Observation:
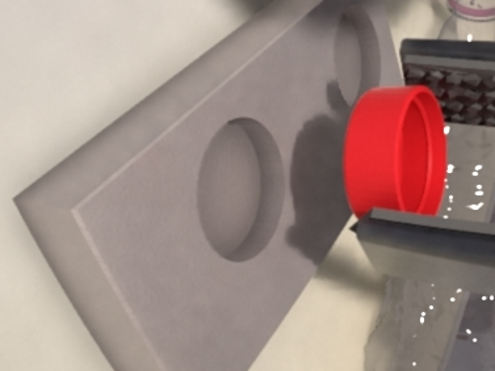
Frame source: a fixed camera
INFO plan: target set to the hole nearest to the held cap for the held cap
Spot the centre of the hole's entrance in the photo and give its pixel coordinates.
[244, 189]
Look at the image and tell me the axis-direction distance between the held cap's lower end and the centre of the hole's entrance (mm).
23
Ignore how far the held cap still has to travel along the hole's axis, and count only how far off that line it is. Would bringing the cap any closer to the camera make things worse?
No
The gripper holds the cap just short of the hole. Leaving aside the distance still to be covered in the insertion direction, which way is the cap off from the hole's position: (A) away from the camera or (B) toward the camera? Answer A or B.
A
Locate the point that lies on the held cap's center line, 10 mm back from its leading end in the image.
[417, 159]
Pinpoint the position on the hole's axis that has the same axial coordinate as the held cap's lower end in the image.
[342, 194]
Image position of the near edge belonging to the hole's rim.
[196, 189]
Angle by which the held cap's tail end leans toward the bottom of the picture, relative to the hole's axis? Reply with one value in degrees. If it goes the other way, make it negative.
1
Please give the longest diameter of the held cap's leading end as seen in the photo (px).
141
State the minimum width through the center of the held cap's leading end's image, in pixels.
60
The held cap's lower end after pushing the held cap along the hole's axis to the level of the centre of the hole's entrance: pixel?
[281, 157]
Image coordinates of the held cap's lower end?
[373, 158]
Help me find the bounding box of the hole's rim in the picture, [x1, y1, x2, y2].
[196, 117, 284, 261]
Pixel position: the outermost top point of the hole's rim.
[248, 117]
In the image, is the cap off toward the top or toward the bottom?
Top
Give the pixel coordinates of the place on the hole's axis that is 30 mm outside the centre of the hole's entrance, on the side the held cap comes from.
[374, 196]
